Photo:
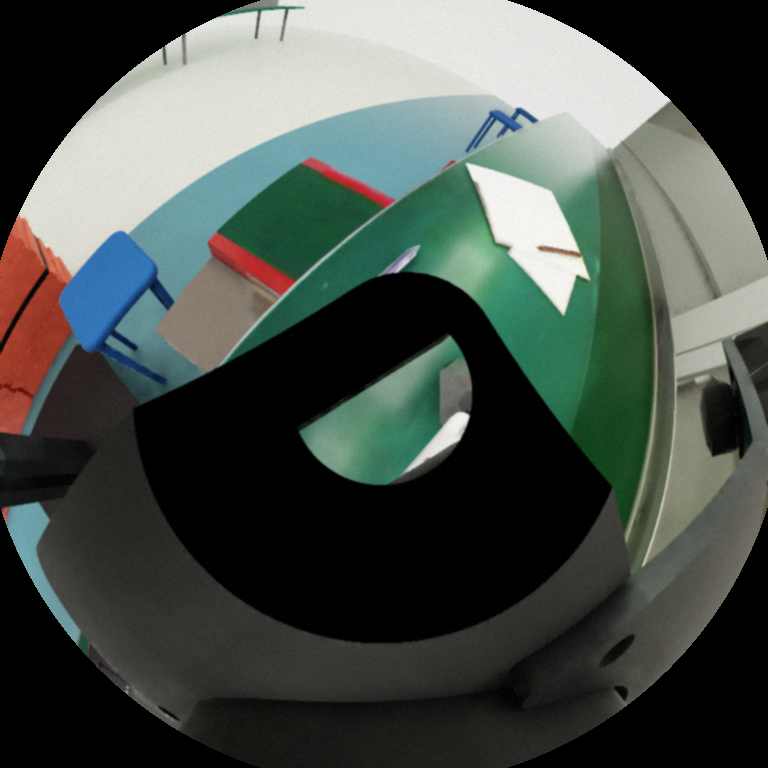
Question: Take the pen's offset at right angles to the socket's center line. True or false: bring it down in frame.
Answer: False
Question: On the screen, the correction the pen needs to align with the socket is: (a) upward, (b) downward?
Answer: (a) upward
